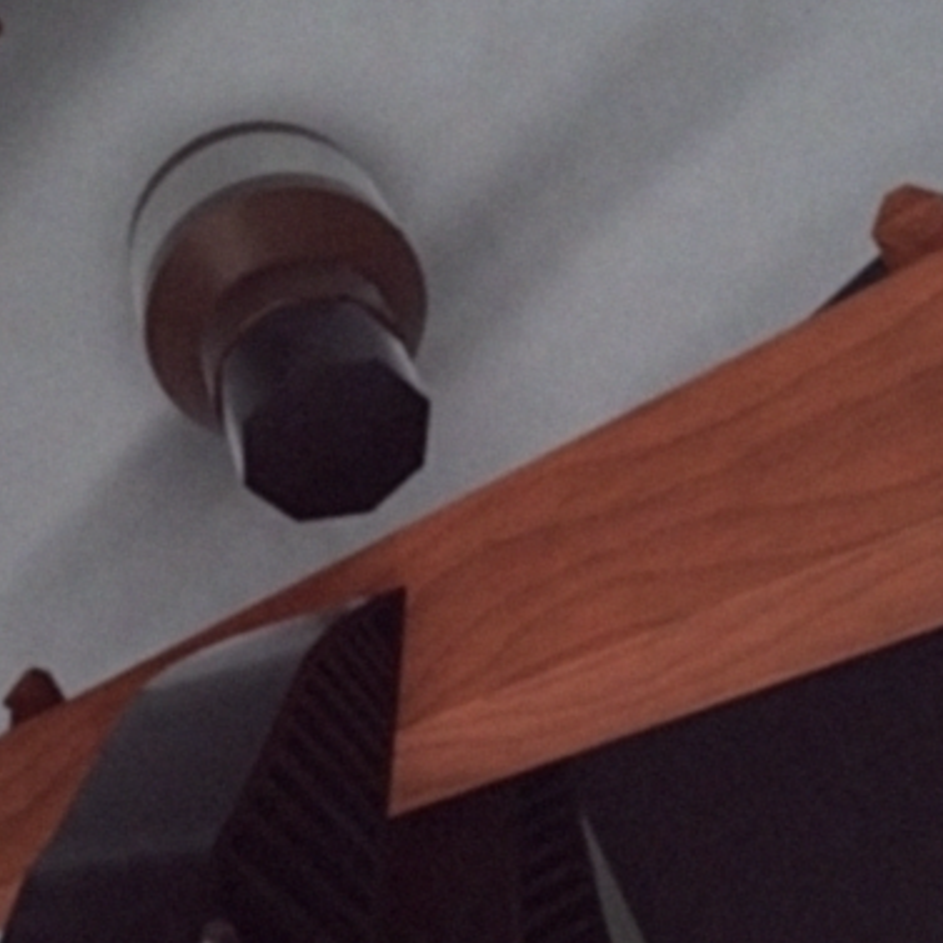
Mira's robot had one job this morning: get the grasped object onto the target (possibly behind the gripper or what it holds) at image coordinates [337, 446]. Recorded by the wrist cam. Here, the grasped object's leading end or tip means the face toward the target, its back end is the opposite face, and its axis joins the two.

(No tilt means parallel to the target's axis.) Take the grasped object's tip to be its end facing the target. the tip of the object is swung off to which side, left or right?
right

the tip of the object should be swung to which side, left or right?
left

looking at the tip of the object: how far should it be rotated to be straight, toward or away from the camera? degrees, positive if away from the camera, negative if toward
+12.8°

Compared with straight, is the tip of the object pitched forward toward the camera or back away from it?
The tip is pitched forward toward the camera.

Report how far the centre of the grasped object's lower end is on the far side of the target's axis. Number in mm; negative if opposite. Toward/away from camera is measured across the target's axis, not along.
-9.9
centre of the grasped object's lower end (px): (363,491)
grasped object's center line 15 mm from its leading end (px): (372,587)
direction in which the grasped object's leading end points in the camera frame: [-0.08, -0.85, 0.52]
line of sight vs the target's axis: 38.0°
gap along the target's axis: 24.0 mm
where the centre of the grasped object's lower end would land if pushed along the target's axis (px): (323,395)
